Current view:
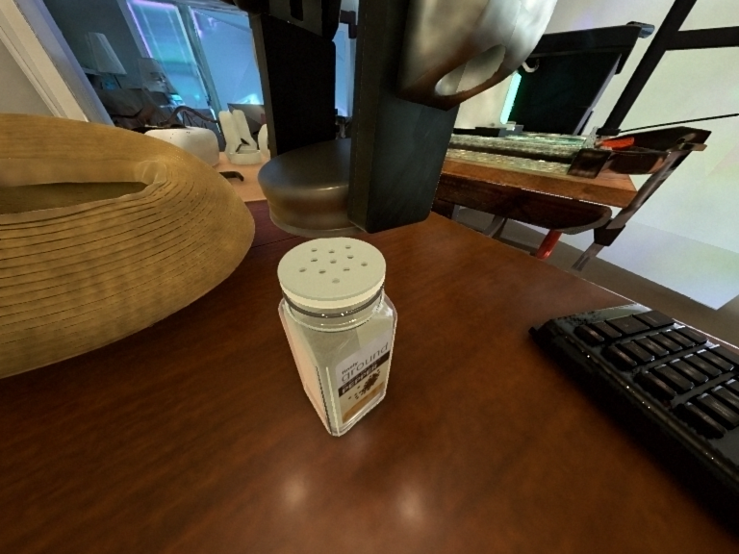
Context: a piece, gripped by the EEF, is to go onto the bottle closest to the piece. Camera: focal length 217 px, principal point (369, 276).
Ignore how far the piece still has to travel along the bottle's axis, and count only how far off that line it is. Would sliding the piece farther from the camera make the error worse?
Yes
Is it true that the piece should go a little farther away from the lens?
No
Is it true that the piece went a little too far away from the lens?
Yes
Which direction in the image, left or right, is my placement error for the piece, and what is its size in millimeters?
Right, 4.6 mm
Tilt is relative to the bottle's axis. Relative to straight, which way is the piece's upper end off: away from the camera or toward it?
Its upper end is off toward the camera.
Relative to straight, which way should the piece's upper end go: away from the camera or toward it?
Its upper end should go away from the camera.
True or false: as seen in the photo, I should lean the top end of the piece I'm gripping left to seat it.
False
